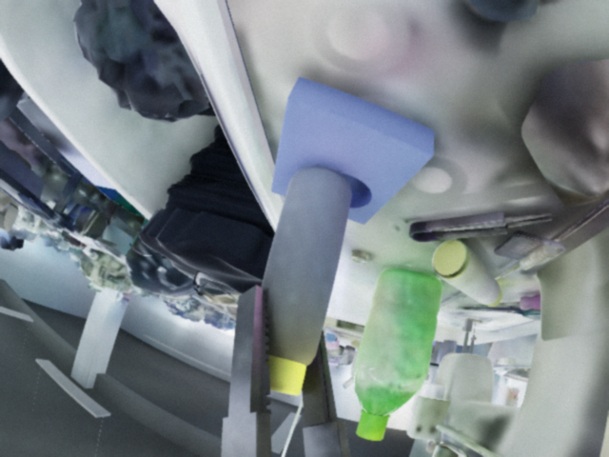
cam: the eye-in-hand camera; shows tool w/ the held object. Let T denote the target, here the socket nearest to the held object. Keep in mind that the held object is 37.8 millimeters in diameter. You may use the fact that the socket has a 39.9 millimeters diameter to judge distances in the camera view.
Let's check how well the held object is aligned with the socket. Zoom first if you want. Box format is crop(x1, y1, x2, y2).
crop(200, 80, 540, 420)
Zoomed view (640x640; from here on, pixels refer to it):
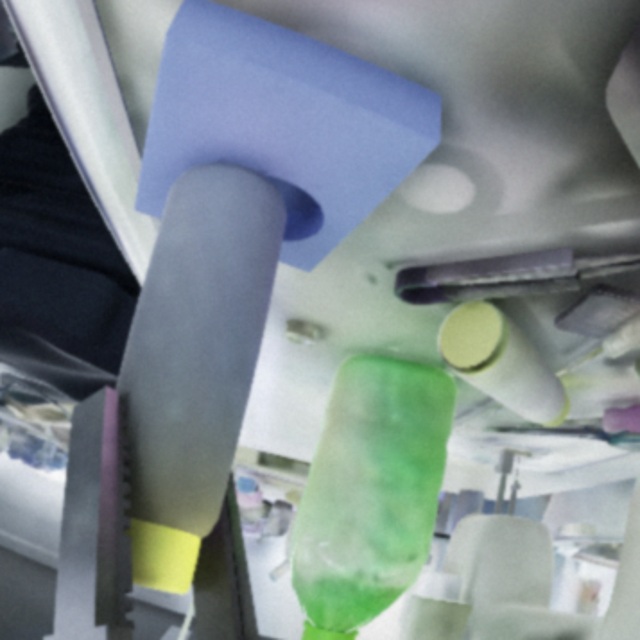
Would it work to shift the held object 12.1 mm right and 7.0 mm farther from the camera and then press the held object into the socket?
No. Swing the held object's rear end 3° left and 9° farther from the camera, pivoting on its leading end. Then make that move, and guide it straight in.
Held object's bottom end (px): [229, 201]
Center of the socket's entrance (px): [265, 209]
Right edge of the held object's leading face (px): [284, 214]
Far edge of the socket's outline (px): [255, 236]
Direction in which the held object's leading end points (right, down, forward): [0.21, -0.83, 0.52]
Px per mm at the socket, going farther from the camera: 1.5
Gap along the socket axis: 4.9 mm
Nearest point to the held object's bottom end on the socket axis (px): [261, 222]
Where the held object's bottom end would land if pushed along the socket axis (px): [232, 188]
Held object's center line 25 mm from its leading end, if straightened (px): [207, 269]
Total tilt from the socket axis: 10°
